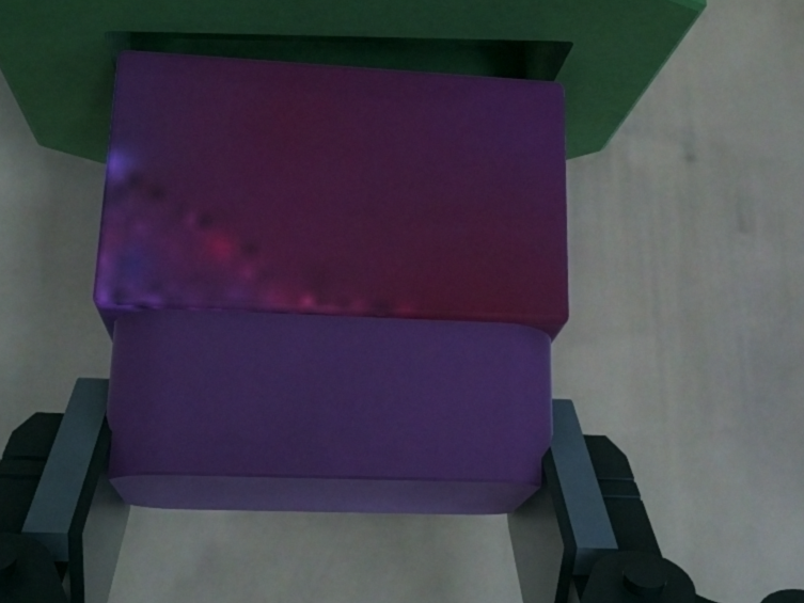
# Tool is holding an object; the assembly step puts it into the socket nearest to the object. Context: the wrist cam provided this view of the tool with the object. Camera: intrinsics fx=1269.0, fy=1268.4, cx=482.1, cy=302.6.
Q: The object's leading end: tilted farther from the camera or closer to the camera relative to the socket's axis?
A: Farther

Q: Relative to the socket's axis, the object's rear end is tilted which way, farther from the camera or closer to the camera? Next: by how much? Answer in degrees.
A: Closer, 4.5°
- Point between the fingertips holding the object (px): [327, 454]
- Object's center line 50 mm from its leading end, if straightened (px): [350, 444]
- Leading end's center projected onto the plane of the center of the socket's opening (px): [341, 86]

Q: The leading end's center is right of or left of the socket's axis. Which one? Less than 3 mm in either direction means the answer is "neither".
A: neither

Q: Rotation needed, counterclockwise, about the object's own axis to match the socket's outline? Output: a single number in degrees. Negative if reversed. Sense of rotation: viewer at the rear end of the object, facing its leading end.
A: -0.6

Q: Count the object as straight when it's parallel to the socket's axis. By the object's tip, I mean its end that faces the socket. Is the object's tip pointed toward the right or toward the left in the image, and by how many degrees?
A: Toward the right, 3.1°

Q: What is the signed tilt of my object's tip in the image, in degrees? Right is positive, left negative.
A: 3.1°

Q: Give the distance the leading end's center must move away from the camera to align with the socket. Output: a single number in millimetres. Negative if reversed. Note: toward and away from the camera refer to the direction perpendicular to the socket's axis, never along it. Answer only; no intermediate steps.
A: -0.3

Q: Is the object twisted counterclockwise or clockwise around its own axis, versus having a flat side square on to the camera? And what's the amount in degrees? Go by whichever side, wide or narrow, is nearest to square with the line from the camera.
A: Clockwise, 1.6°
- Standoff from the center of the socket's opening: 4.3 mm
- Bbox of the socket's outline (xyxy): [102, 30, 575, 129]
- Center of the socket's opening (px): [339, 85]
